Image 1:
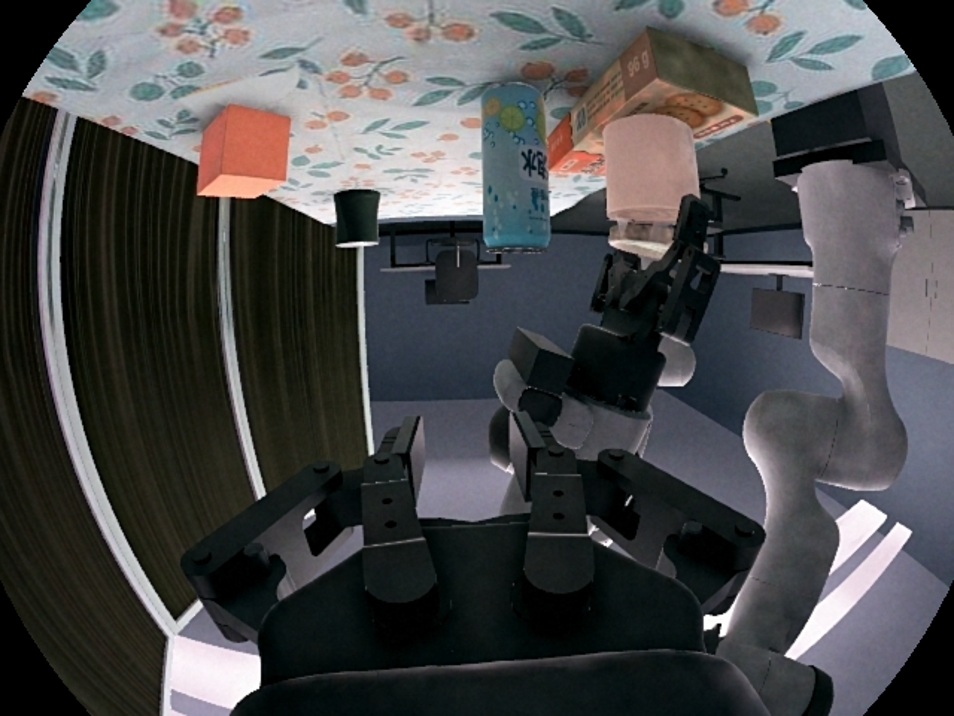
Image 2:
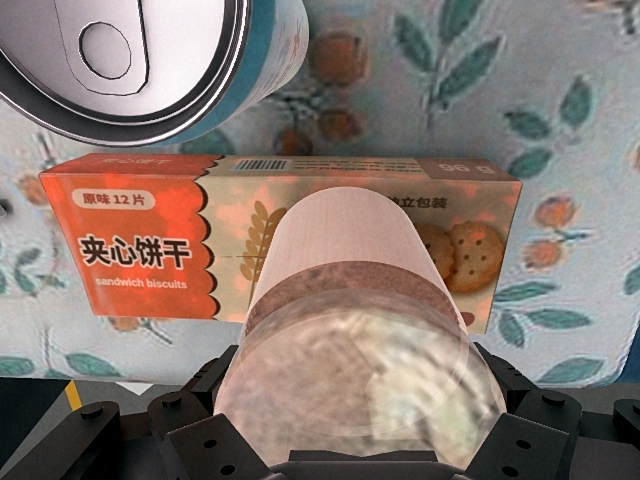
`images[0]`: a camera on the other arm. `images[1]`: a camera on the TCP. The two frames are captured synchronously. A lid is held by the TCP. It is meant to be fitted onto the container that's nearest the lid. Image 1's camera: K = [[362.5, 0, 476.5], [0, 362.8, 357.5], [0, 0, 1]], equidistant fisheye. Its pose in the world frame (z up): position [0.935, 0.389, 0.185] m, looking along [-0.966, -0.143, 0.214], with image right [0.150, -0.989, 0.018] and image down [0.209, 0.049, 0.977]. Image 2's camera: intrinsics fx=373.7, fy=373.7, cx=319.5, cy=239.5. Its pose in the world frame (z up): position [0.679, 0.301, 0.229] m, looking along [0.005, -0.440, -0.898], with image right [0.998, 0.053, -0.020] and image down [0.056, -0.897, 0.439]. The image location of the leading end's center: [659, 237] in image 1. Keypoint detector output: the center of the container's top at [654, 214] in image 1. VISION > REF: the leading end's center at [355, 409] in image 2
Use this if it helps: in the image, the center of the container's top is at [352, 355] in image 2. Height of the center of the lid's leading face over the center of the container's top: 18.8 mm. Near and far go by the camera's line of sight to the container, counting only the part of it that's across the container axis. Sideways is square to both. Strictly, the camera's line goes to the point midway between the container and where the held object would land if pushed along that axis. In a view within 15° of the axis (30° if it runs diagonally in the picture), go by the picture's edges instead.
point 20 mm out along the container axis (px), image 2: [355, 403]
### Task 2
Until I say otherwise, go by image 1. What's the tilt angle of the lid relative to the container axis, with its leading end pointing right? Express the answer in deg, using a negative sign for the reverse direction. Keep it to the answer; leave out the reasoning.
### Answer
8
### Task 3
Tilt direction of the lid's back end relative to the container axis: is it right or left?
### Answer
left
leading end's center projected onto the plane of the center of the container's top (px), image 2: [352, 364]
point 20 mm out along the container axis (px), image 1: [654, 238]
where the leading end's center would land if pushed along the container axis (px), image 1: [658, 214]
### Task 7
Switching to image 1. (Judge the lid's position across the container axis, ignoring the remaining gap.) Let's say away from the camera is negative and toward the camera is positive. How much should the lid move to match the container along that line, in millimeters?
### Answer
+2.2 mm
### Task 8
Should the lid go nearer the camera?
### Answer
Yes
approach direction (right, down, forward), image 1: [-0.02, -0.98, -0.21]
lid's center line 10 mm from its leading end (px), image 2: [357, 435]
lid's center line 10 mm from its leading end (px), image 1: [657, 249]
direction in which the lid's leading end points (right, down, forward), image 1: [0.13, -0.97, -0.22]
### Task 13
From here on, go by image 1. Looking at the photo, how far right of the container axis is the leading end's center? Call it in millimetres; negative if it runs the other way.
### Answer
3.5
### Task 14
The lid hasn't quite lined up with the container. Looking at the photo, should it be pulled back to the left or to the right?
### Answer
It should be pulled back to the left.
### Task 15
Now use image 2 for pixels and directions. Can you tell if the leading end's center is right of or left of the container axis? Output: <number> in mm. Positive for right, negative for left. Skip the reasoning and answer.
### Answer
-0.3
